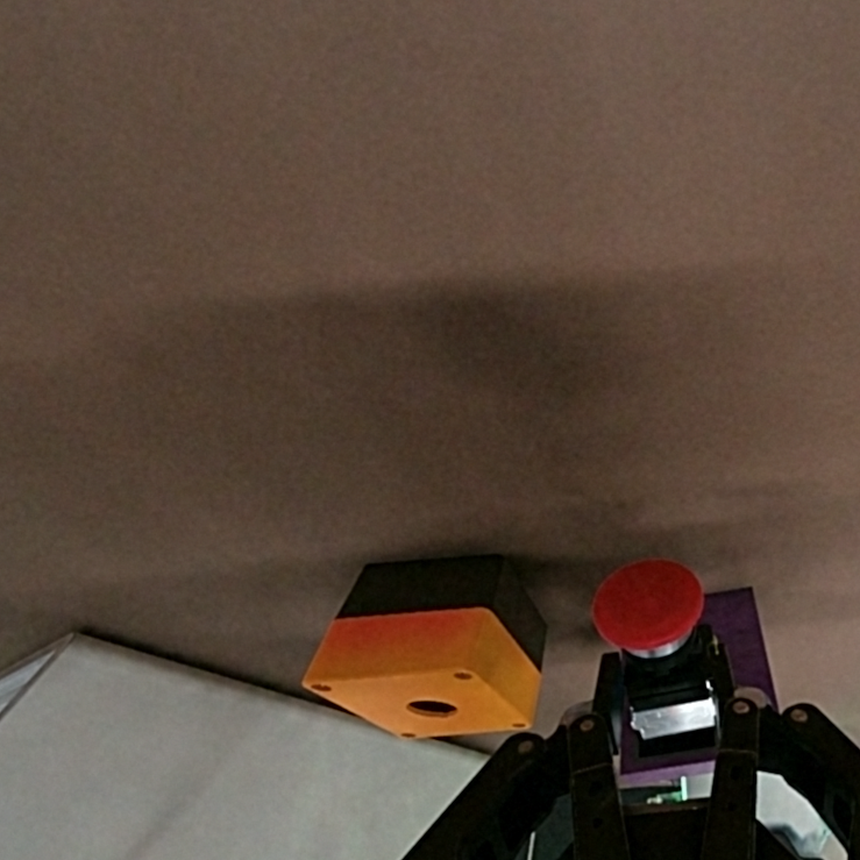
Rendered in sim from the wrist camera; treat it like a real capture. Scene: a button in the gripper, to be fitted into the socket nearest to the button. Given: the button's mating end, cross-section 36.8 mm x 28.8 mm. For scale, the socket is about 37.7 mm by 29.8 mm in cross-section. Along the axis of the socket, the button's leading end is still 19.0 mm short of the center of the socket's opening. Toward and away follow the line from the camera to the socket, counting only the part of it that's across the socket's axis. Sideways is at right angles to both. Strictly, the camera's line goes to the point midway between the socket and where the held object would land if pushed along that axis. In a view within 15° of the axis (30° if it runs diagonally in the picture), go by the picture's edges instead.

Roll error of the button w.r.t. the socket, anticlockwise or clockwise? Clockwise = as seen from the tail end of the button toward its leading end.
Anticlockwise

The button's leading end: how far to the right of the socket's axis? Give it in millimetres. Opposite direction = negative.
4

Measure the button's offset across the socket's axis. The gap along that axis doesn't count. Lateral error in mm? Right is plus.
4 mm

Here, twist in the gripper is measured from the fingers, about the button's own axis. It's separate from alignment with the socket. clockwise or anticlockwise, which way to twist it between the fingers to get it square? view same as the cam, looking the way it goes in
clockwise

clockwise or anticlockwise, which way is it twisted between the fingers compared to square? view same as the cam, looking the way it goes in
anticlockwise

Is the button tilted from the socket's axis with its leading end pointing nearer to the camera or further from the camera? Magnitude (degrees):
Nearer, 6°

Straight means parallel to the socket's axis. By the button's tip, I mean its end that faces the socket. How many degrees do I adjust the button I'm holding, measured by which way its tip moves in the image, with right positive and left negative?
7°

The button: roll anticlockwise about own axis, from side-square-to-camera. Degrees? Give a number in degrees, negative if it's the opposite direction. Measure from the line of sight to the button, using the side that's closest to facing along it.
-8

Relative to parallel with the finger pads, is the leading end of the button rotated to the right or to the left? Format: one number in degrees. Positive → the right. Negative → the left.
5

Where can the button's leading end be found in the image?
(676, 705)

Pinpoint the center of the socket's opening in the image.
(674, 721)

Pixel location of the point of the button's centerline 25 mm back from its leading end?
(668, 676)

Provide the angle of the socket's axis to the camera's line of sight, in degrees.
21°

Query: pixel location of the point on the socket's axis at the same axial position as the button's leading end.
(667, 708)

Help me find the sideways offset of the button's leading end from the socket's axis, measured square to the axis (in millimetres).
5 mm
